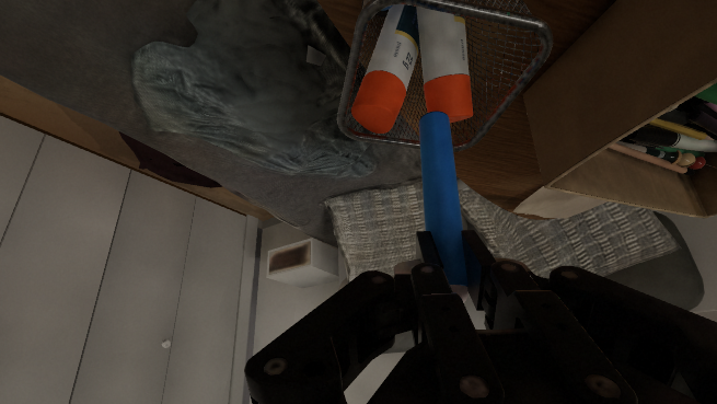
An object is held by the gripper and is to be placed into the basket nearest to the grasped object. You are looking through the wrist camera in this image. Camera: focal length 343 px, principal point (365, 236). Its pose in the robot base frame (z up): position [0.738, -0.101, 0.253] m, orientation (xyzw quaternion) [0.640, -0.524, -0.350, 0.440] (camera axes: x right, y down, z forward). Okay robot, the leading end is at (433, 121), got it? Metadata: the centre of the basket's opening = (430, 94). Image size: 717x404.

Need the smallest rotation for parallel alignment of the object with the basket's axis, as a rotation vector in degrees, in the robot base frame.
[1, -1, 0]
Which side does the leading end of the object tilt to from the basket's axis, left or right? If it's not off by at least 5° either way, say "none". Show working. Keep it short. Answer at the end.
Leading end at (433, 121)
50 mm back along its center line: (441, 198)
If it were straight, that would be at (442, 199)
The difference has a component of 1.0 px left
At about 1.99 px/mm, that's 1.0 / 1.99 = 0.5 mm
Its rear end leans asin(0.5 / 50) = 1° that way, so its leading end points right
Answer: none
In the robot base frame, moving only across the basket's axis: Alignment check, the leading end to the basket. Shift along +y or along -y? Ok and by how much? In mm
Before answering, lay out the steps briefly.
Move right ≈ 0.0 mm, along [0.44, -0.90, 0.00]
Move farther from the camera ≈ -8.8 mm, along [-0.90, -0.44, 0.00]
y: 0.0 × -0.9 + -8.8 × -0.44 = 3.9 mm
Answer: 3.9 mm +y
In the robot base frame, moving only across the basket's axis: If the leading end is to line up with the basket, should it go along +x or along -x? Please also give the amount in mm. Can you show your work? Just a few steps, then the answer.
Move right ≈ 0.0 mm, along [0.44, -0.90, 0.00]
Move farther from the camera ≈ -8.8 mm, along [-0.90, -0.44, 0.00]
x: 0.0 × 0.44 + -8.8 × -0.9 = 7.9 mm
Answer: 7.9 mm +x
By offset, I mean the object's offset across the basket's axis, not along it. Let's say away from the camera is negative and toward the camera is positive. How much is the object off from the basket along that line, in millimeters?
-8.8 mm
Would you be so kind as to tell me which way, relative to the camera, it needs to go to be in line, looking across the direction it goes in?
Toward the camera
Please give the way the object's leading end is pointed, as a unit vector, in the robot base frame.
[-0.02, -0.02, -1.00]
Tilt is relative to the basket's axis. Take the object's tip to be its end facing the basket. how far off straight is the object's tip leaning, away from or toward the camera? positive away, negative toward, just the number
+2°
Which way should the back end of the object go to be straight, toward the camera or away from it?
Away from the camera, by 2°.
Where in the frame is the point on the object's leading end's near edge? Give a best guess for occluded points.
(432, 111)
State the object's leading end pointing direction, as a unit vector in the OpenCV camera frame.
[0.00, -0.92, 0.39]
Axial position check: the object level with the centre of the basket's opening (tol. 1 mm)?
No
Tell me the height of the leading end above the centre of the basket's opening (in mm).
12.1
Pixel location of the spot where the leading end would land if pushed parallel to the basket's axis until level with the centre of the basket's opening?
(432, 105)
